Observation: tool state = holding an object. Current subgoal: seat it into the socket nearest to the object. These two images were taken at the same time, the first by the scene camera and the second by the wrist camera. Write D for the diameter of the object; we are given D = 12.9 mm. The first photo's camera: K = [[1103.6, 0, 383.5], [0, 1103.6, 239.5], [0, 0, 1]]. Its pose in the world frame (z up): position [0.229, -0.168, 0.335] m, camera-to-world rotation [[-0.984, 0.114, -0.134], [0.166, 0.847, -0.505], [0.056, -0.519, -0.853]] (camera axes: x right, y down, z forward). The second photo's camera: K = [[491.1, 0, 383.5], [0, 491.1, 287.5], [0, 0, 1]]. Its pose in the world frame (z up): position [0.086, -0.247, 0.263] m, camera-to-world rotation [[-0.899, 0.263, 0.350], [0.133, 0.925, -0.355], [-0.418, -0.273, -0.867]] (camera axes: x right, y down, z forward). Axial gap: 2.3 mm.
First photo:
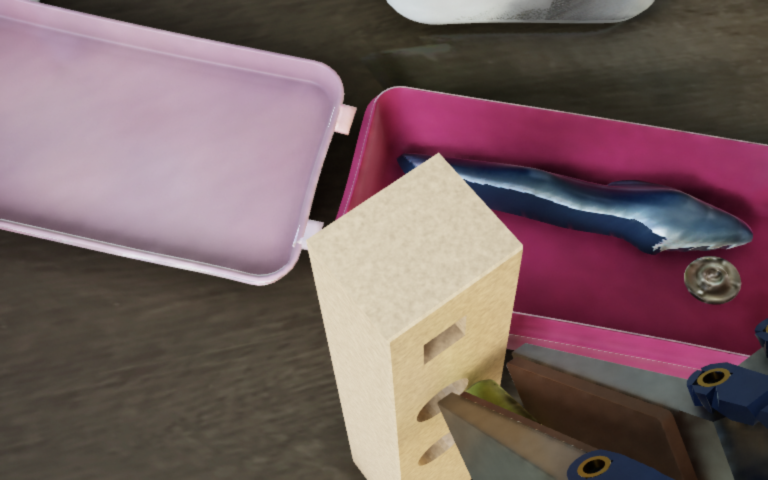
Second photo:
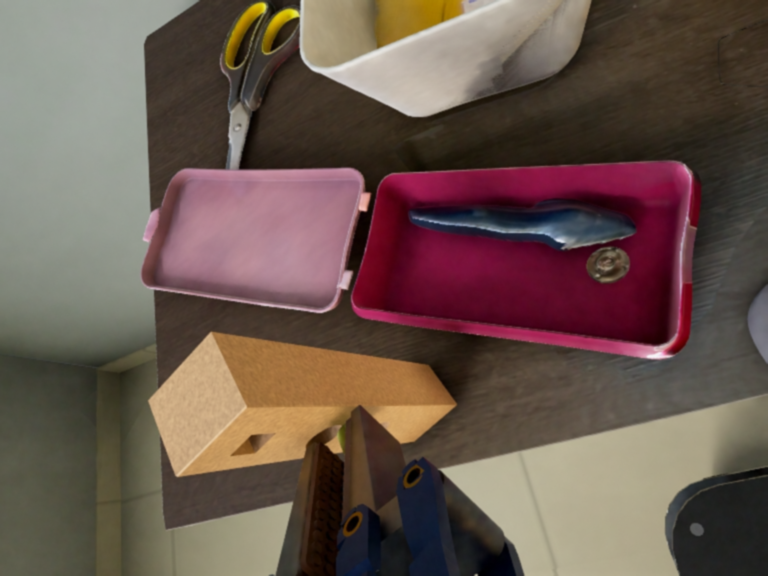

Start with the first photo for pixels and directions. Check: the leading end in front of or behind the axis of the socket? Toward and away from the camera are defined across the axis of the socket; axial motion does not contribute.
behind
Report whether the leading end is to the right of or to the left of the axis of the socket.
right
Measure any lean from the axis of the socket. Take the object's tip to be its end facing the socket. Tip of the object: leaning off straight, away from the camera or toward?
Away
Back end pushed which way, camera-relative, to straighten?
Away from the camera.
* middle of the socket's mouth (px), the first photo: [442, 400]
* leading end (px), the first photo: [474, 398]
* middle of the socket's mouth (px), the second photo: [324, 437]
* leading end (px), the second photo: [352, 428]
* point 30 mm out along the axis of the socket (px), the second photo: [364, 511]
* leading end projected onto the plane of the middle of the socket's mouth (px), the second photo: [349, 423]
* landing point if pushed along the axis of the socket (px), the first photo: [468, 391]
